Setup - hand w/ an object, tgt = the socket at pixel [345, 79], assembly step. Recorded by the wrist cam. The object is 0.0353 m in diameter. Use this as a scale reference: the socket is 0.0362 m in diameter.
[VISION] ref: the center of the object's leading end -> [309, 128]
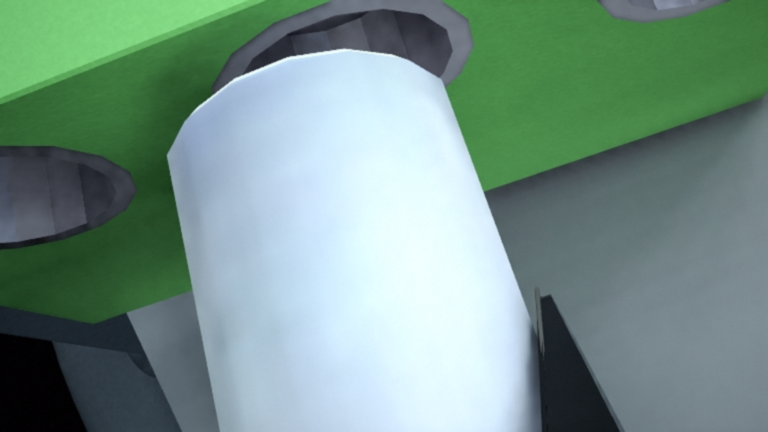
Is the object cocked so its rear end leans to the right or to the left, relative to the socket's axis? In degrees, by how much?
Right, 1°

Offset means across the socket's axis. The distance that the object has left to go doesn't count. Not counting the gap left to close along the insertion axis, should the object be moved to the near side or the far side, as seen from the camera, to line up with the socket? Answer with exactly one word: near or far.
far

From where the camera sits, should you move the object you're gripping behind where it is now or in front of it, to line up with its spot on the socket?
Behind

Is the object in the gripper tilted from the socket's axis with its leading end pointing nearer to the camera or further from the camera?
Further

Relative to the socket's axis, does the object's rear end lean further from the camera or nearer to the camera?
Nearer

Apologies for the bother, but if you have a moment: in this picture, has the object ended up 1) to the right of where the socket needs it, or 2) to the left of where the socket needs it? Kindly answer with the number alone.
2

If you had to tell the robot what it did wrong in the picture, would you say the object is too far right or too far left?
I'd say it's too far left.
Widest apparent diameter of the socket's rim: 222 px
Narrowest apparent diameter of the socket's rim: 110 px
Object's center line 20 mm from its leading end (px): [350, 273]
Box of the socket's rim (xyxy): [235, 8, 450, 133]
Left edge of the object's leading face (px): [177, 166]
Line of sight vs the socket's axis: 61°
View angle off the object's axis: 60°
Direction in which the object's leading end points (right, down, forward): [-0.27, -0.89, 0.37]
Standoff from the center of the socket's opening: 18.4 mm
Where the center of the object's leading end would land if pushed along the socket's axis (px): [277, 8]
